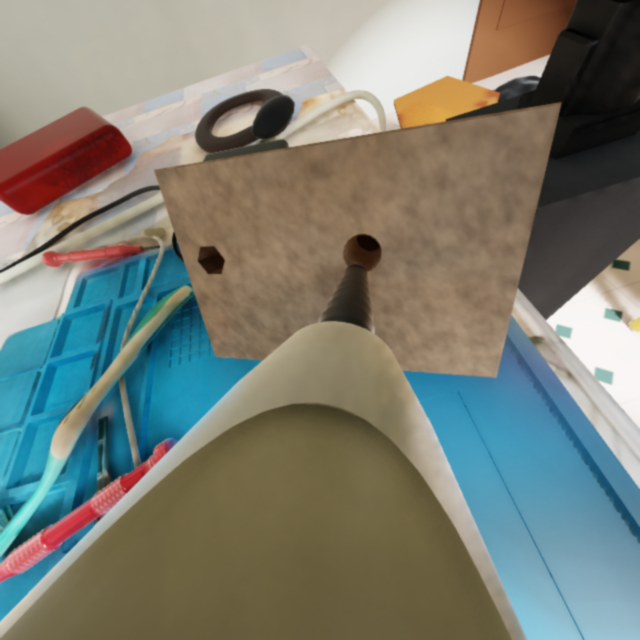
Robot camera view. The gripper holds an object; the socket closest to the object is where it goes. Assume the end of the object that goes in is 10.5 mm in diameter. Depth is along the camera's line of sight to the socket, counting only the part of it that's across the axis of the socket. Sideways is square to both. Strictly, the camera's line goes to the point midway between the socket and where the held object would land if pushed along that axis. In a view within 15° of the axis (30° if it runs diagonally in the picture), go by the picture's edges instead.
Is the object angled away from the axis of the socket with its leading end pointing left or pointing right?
left
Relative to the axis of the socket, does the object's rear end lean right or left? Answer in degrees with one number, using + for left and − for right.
-5
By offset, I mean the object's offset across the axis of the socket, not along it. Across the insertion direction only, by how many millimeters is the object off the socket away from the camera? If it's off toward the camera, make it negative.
+4 mm
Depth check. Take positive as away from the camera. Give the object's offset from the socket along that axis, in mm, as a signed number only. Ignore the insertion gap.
+4
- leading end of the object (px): (355, 275)
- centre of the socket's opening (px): (361, 254)
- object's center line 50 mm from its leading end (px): (326, 425)
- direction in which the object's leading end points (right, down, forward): [0.18, -0.49, 0.85]
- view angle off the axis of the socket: 15 degrees
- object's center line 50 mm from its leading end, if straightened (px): (294, 408)
